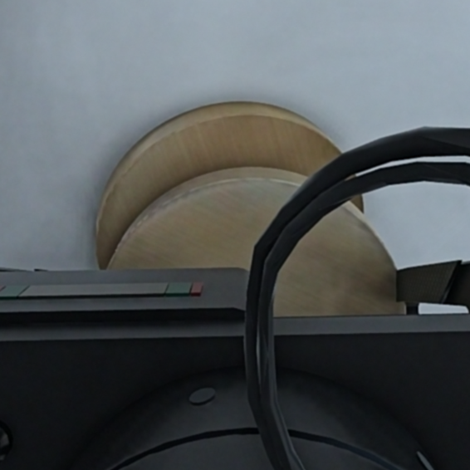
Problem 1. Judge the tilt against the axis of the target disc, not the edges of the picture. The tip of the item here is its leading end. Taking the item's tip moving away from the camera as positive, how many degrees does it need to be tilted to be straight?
-14°

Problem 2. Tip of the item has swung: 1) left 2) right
2

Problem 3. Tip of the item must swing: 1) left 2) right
1

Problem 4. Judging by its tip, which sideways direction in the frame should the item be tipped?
Left

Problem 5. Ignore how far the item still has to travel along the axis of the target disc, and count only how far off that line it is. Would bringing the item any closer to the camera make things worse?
No

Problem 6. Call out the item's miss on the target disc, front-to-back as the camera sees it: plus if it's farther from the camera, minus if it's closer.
+11.6 mm

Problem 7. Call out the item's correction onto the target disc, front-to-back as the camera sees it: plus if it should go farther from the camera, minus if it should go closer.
-11.6 mm
